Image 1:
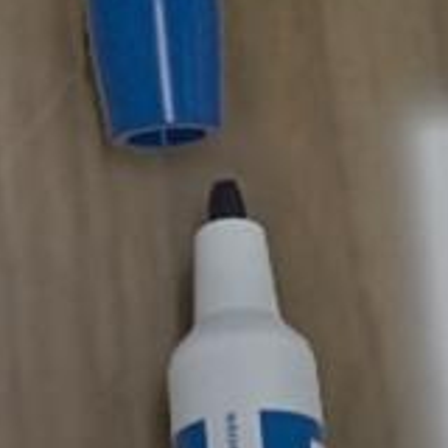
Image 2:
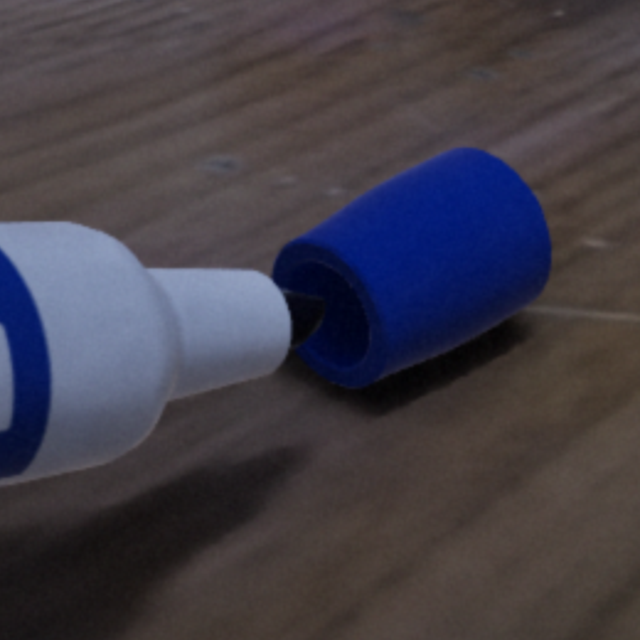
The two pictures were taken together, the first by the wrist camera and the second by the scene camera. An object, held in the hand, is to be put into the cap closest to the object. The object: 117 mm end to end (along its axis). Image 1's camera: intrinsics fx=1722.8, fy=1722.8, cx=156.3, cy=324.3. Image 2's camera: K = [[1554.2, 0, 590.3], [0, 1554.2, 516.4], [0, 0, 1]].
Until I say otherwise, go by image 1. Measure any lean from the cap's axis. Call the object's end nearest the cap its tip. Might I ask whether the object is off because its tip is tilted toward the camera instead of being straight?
No
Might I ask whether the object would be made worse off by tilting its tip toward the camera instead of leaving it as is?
No
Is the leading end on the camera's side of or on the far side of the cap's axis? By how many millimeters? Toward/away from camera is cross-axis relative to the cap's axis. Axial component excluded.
5.3 mm to the camera's side
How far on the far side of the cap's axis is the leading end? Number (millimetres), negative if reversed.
-5.3
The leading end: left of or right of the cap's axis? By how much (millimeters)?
6.4 mm right
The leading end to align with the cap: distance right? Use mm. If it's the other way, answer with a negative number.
-6.4
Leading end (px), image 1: [219, 176]
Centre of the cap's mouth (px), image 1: [166, 137]
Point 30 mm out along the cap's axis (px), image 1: [188, 361]
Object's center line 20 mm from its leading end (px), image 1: [232, 317]
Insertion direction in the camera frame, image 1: [-0.10, -0.99, 0.11]
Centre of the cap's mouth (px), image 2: [326, 316]
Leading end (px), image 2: [321, 320]
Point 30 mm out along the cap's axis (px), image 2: [69, 453]
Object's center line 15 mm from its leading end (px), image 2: [192, 336]
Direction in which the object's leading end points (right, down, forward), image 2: [0.55, -0.19, 0.81]
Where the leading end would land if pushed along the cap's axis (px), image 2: [375, 290]
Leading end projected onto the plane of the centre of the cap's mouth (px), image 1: [214, 123]
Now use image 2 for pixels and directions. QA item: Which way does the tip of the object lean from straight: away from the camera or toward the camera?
The tip leans 11° away from the camera.
